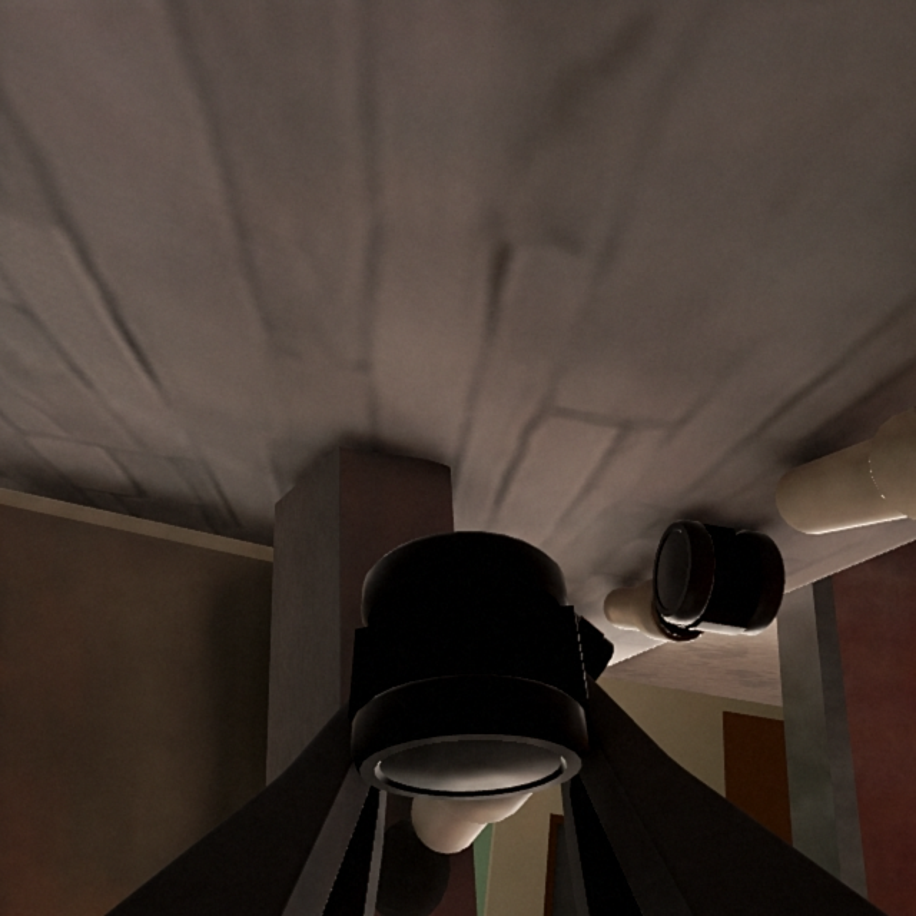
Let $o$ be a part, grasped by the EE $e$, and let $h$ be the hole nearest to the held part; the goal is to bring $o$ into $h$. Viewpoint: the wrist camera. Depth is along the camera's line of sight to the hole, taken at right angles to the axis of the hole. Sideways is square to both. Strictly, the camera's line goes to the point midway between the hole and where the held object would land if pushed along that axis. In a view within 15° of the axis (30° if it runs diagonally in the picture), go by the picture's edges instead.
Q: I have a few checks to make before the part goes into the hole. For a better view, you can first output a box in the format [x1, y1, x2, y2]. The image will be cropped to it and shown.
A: [340, 406, 850, 916]
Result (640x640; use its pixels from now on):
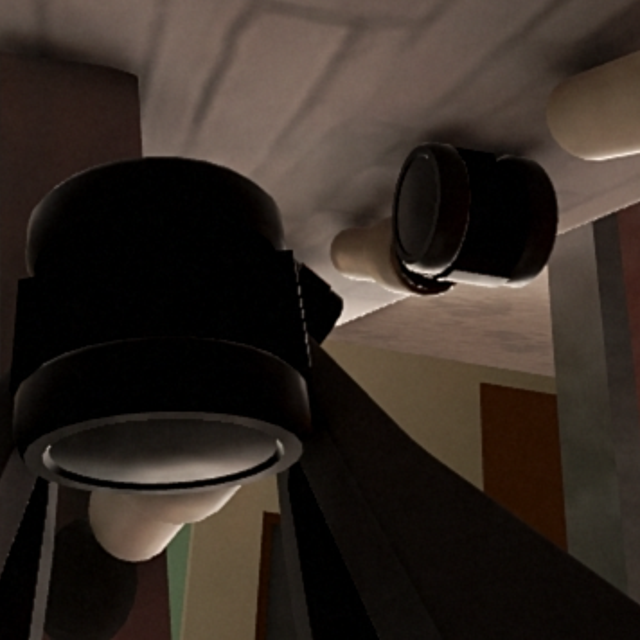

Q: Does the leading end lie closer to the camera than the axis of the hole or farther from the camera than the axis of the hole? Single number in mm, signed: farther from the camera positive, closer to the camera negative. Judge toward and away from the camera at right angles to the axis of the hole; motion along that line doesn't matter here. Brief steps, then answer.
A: Leading end at (132, 511), hole at (87, 582)
Gap along the axis ≈ 4.0 mm
Pushed straight in, it lands at (121, 508)
Its miss has a component of 16.8 px farther from the camera
Scale that way ≈ 4.98 px/mm
Offset = 16.8 / 4.98 = 3.4 mm
Answer: 3.4

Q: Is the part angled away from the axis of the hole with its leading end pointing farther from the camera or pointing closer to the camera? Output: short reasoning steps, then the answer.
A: Leading end at (132, 511)
50 mm back along its center line: (191, 417)
If it were straight, that would be at (325, 549)
The difference has a component of 128.2 px closer to the camera
At about 6.29 px/mm, that's 128.2 / 6.29 = 20.4 mm
Its tail end leans asin(20.4 / 50) = 24° that way, so its leading end points farther from the camera
Answer: Farther

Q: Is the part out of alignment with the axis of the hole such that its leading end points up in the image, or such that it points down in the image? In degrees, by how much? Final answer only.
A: Down, 12°

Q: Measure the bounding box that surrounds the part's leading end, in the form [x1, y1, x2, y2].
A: [88, 463, 176, 562]

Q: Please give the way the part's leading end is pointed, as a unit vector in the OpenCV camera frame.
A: [-0.17, 0.64, 0.75]
